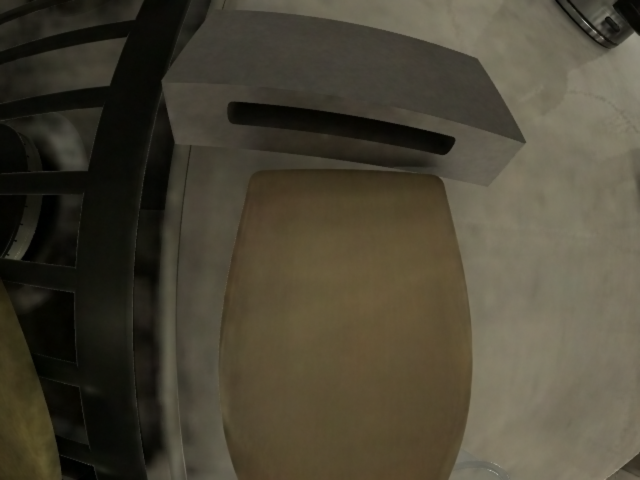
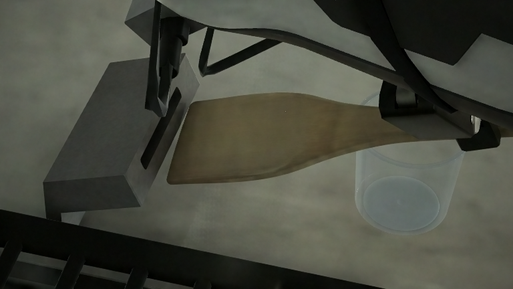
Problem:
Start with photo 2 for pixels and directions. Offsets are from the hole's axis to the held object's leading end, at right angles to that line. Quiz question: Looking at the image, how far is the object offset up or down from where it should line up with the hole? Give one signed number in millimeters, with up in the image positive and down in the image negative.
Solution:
-9.8 mm
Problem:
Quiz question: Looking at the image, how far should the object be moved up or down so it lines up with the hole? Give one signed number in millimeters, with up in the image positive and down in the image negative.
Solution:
+9.8 mm
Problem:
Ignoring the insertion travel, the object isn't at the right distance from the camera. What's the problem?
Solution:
It's too far from the camera.
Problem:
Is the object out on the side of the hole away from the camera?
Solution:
Yes
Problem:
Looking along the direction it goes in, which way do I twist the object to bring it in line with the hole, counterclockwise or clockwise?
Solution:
Twist it 11° clockwise.
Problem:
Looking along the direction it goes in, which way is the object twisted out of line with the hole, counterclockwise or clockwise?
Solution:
It's twisted 11° counterclockwise out of line.
